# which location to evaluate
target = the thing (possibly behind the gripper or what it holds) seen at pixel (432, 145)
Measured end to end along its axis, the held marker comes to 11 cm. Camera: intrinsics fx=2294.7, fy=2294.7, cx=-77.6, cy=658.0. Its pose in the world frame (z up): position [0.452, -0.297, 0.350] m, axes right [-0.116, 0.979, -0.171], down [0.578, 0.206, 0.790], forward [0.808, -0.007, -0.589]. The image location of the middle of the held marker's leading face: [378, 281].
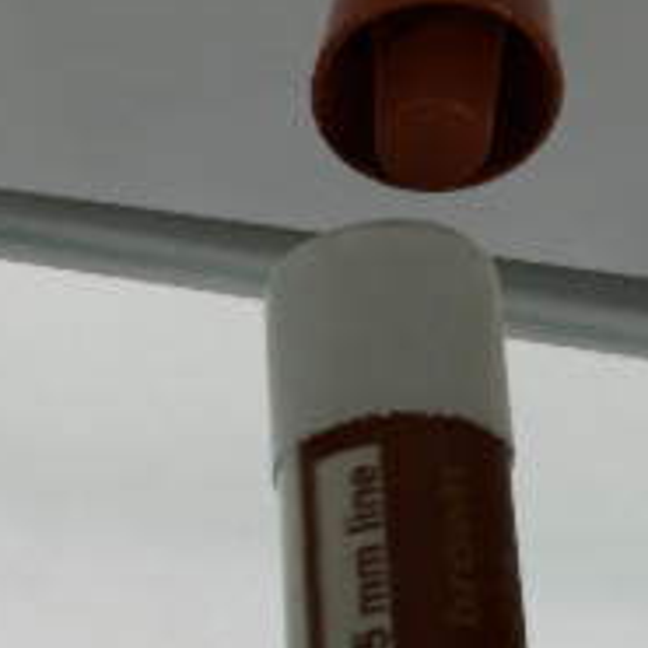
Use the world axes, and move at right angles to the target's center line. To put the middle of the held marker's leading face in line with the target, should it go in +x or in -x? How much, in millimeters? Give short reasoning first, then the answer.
Move right ≈ 3.2 mm, along [-0.23, 0.97, 0.00]
Move away from the camera ≈ -9.5 mm, along [0.97, 0.23, 0.00]
x: 3.2 × -0.23 + -9.5 × 0.97 = -10.0 mm
Answer: -x, 10.0 mm
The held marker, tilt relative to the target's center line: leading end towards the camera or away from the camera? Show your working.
If it were straight, the held marker would be seen about 43° from end-on
It's seen about 56° from end-on
Its tail end leans 56 - 43 = 13° away from the camera, so its leading end points towards the camera
Answer: towards
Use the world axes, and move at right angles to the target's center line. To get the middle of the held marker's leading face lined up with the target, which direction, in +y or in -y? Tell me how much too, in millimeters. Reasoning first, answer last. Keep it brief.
Move right ≈ 3.2 mm, along [-0.23, 0.97, 0.00]
Move away from the camera ≈ -9.5 mm, along [0.97, 0.23, 0.00]
y: 3.2 × 0.97 + -9.5 × 0.23 = 0.9 mm
Answer: +y, 0.9 mm
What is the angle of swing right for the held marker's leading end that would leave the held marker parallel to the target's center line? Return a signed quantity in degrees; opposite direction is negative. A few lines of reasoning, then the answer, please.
Leading end at [378, 281]
20 mm back along its center line: [396, 510]
If it were straight, that would be at [364, 474]
The difference has a component of 34.9 px right
At about 14.04 px/mm, that's 34.9 / 14.04 = 2.5 mm
Its tail end leans asin(2.5 / 20) = 7° that way, so its leading end points left
Answer: +7
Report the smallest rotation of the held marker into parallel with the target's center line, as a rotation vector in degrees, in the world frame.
[10, -11, 0]
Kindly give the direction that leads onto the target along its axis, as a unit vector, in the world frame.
[0.00, 0.00, -1.00]
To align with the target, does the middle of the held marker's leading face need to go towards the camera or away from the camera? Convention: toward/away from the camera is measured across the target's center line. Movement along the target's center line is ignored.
towards
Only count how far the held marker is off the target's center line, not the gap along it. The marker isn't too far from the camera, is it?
Yes, it is.
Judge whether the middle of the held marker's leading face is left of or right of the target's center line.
left
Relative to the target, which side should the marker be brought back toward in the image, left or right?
Right
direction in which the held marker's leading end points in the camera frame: [0.02, -0.91, 0.42]
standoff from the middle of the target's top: 4.7 mm
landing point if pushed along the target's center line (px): [382, 240]
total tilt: 15 degrees
